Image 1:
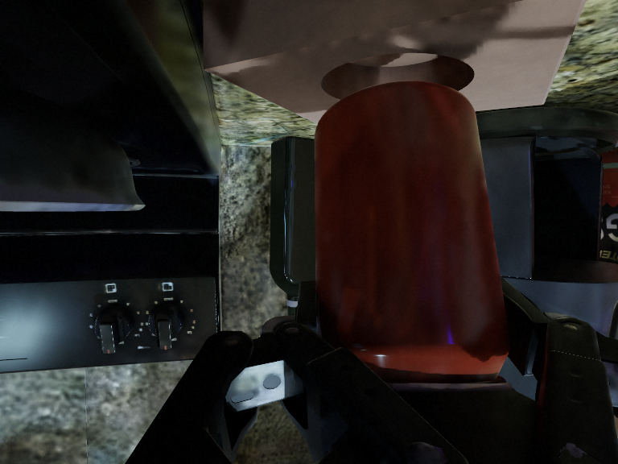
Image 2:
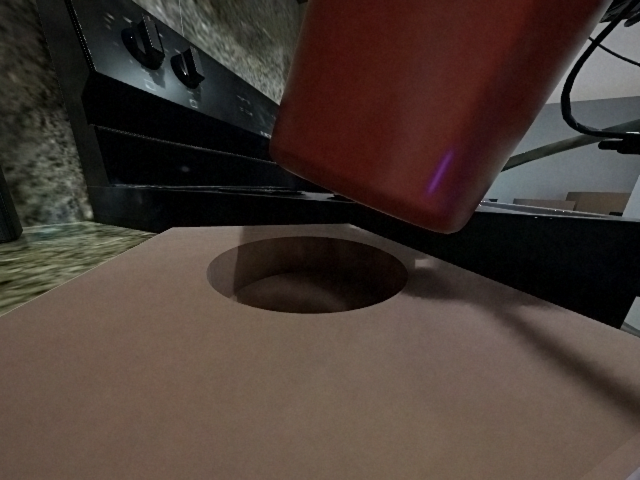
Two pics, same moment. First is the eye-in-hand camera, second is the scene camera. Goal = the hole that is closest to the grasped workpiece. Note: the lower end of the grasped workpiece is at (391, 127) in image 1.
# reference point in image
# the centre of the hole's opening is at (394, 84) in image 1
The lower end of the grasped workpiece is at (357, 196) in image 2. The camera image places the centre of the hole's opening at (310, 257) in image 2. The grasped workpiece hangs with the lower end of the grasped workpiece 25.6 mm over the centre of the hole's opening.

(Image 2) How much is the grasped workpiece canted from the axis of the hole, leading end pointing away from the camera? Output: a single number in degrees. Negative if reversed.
3

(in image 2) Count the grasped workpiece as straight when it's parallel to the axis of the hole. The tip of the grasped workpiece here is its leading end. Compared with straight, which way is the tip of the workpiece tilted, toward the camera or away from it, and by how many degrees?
Away from the camera, 3°

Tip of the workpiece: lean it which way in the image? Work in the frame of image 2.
Right

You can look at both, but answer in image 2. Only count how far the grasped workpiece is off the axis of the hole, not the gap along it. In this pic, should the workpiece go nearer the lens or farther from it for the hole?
Nearer

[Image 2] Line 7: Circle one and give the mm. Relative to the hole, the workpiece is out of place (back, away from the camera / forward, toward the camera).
Back, away from the camera, 3.1 mm
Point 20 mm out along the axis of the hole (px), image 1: (392, 124)
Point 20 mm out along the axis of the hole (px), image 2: (311, 209)
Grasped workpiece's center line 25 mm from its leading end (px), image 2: (387, 128)
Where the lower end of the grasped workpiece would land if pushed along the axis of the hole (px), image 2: (352, 257)
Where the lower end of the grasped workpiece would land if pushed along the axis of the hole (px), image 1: (392, 71)

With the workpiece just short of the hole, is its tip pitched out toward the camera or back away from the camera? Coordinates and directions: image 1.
Back away from the camera

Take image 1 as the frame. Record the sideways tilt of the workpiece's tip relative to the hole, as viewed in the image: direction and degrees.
Left, 5°

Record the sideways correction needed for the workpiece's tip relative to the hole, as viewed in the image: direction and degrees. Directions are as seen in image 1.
Right, 5°
